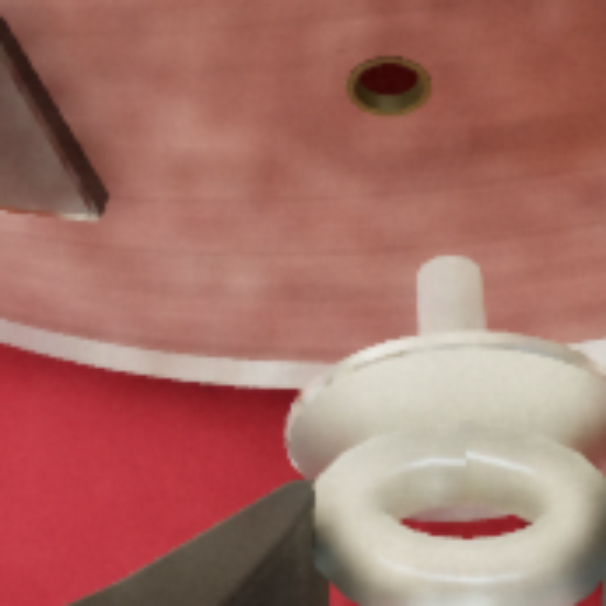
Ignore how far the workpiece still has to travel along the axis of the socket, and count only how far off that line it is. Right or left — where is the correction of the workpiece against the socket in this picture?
Left
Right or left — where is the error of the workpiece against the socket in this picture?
Right
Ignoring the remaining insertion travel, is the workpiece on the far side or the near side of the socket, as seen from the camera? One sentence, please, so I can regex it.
It is on the far side.
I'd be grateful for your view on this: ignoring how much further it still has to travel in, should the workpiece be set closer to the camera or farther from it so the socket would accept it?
closer
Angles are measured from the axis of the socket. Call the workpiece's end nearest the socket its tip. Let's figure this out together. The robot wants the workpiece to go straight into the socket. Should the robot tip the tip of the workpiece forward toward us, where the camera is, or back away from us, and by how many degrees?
Forward toward us, 5 degrees.
